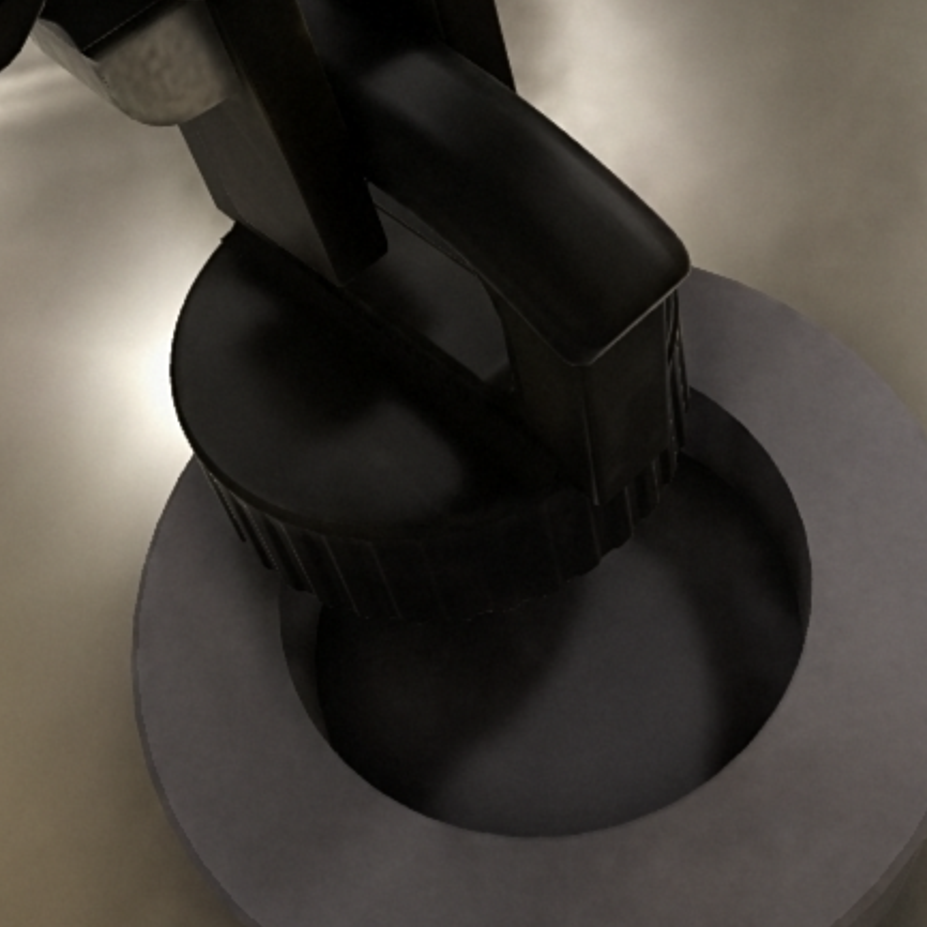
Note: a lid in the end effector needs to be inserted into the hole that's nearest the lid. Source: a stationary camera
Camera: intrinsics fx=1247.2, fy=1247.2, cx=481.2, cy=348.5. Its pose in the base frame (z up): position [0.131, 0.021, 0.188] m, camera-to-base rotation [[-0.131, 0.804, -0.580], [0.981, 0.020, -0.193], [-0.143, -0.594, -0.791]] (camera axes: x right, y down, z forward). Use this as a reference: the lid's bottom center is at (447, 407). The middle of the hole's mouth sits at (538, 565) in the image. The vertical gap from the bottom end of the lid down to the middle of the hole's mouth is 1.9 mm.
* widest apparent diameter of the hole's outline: 535 px
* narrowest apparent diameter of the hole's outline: 480 px
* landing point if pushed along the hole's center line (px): (449, 414)
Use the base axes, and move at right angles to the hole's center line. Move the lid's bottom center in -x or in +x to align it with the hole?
+x
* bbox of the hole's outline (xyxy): [280, 352, 811, 837]
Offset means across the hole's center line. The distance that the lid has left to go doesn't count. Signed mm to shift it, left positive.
-6.4 mm
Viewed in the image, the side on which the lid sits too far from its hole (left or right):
Left
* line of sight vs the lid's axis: 36.8°
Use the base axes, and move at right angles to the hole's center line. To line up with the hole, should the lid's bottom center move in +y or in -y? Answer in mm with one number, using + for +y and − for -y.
15.6
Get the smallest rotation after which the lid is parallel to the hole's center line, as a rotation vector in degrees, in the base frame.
[0, 1, 0]
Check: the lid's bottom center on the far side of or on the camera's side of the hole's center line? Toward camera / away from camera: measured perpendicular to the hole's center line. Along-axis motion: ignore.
far side
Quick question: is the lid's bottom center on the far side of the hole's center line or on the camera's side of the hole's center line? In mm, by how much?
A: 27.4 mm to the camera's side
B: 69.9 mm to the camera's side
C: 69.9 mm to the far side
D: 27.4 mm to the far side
D
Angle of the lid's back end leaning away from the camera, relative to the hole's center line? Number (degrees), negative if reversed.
1.3
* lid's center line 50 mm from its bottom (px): (373, 154)
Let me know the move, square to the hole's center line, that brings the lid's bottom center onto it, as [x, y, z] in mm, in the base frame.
[23.5, 15.6, 0.0]
